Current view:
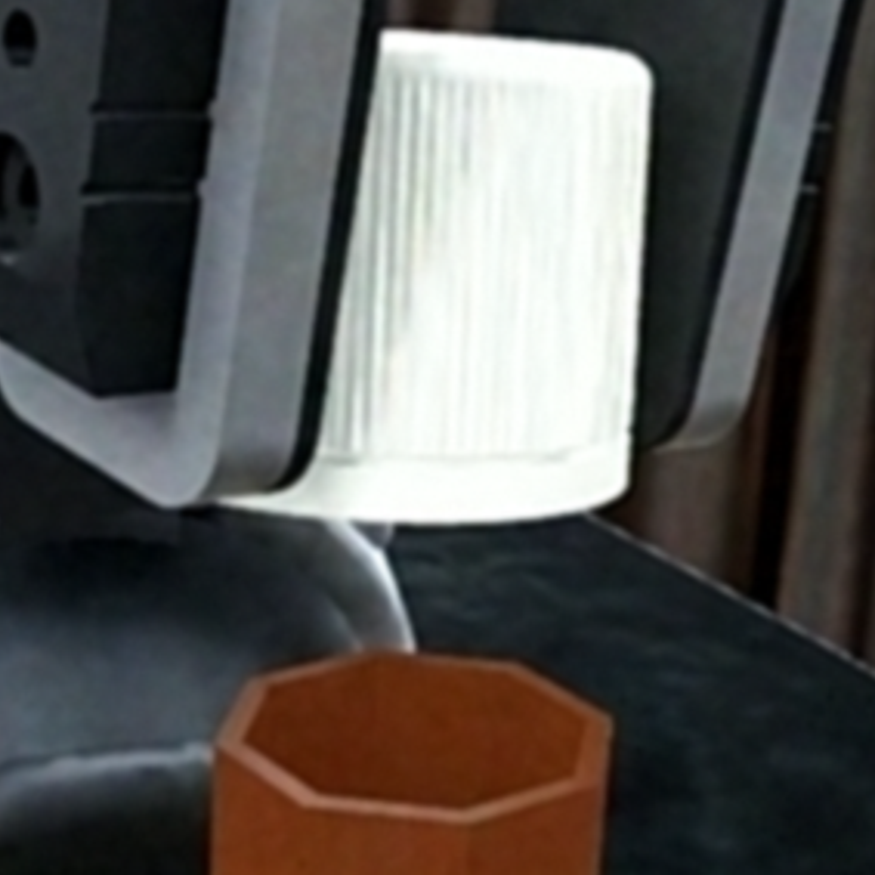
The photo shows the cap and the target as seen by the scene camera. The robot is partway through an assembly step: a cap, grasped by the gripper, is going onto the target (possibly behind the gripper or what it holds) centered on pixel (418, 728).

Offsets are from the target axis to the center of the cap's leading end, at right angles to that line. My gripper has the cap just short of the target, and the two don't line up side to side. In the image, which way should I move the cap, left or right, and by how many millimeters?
Right, 3 mm
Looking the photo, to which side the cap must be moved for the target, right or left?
Right
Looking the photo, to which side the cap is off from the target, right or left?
Left
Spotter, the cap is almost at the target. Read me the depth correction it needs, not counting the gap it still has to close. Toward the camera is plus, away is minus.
+11 mm
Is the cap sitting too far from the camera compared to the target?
Yes
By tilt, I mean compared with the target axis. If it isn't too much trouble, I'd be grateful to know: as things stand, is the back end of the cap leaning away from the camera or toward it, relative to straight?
Away
